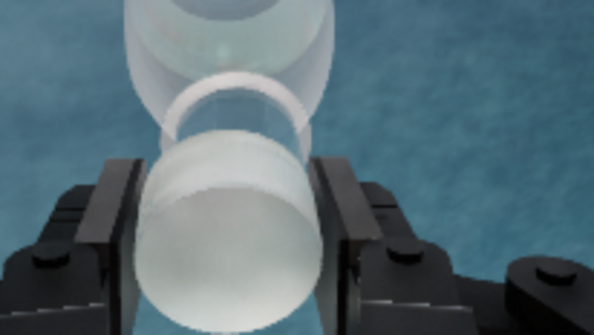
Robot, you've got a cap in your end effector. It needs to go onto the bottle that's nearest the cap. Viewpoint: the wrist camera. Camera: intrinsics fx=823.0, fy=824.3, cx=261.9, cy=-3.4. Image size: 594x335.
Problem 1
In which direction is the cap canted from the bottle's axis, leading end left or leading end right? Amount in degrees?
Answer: left, 0.1°

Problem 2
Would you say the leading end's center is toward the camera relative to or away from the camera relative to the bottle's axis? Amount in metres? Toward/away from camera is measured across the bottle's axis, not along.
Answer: 0.000 m

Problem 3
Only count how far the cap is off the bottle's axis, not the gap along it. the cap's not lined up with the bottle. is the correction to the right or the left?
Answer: to the right

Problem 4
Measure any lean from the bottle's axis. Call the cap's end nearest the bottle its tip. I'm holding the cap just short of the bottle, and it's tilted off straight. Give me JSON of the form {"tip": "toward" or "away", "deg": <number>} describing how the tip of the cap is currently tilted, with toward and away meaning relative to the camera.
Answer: {"tip": "toward", "deg": 4.2}

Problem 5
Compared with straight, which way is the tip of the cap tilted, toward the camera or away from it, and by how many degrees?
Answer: Toward the camera, 4.2°
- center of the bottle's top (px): [238, 187]
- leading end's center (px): [227, 200]
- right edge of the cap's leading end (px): [310, 196]
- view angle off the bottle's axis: 32.6°
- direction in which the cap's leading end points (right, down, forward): [-0.06, -0.40, 0.91]

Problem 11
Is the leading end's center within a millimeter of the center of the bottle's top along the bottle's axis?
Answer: no
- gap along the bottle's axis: 0.004 m
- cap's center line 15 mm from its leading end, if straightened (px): [228, 252]
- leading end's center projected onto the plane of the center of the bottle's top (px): [226, 186]
